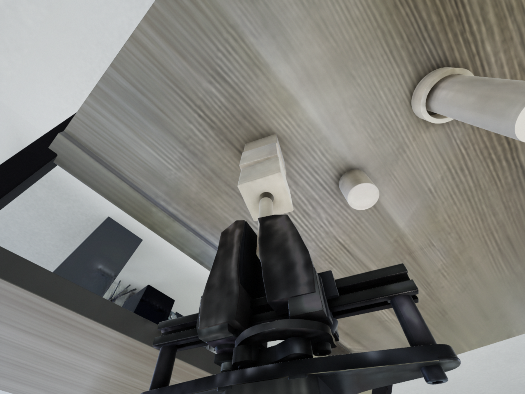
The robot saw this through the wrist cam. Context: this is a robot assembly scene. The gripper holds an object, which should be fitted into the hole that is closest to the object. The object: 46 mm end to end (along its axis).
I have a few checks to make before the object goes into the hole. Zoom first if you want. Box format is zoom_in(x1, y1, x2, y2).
zoom_in(220, 140, 320, 240)
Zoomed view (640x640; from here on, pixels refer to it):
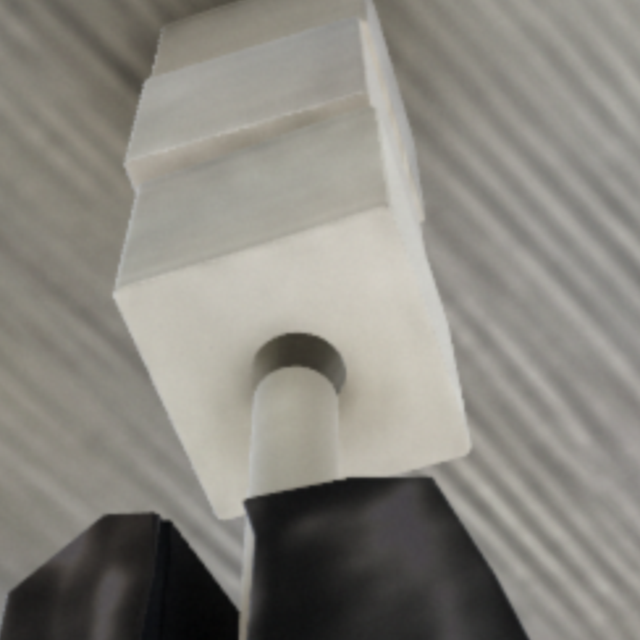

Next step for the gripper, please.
Move the object 3 mm toward the camera. Then guide it straight in.
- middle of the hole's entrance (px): [298, 372]
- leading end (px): [295, 399]
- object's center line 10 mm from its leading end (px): [294, 456]
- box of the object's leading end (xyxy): [253, 364, 337, 434]
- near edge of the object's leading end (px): [295, 364]
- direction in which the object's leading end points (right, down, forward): [0.02, -0.53, 0.85]

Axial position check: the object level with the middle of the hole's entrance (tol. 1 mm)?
yes
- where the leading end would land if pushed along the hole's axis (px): [295, 396]
